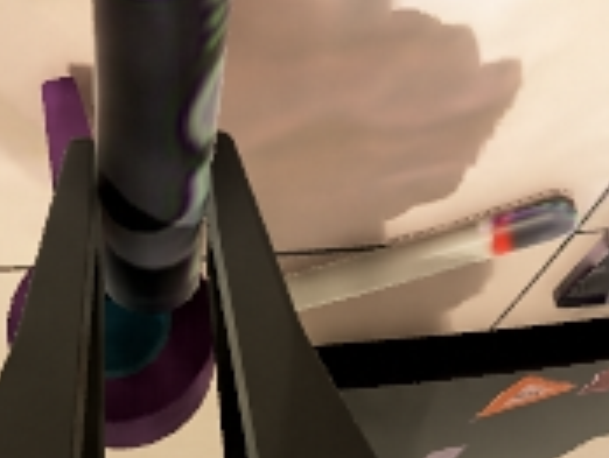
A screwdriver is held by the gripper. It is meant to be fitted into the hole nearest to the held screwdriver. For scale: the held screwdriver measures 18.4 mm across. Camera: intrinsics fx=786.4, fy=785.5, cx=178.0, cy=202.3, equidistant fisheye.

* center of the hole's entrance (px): [110, 320]
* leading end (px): [150, 270]
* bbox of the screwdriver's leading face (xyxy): [100, 226, 200, 317]
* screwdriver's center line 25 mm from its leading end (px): [153, 201]
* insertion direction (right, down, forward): [0.02, 0.50, 0.86]
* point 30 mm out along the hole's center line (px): [89, 245]
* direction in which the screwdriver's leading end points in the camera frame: [-0.05, 0.51, 0.86]
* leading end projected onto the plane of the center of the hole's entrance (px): [151, 277]

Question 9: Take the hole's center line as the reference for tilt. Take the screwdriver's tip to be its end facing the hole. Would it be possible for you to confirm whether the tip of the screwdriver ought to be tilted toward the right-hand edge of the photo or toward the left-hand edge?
It ought to be tilted toward the right-hand edge.

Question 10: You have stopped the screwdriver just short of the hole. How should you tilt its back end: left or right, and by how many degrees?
Left, 4°

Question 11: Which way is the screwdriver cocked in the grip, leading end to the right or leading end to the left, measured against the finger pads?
left

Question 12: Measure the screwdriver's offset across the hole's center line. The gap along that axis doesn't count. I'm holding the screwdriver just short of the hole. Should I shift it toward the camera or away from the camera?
I should shift it toward the camera.

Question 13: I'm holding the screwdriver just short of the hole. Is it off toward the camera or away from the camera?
It's off away from the camera.

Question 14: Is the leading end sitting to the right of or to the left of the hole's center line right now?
right
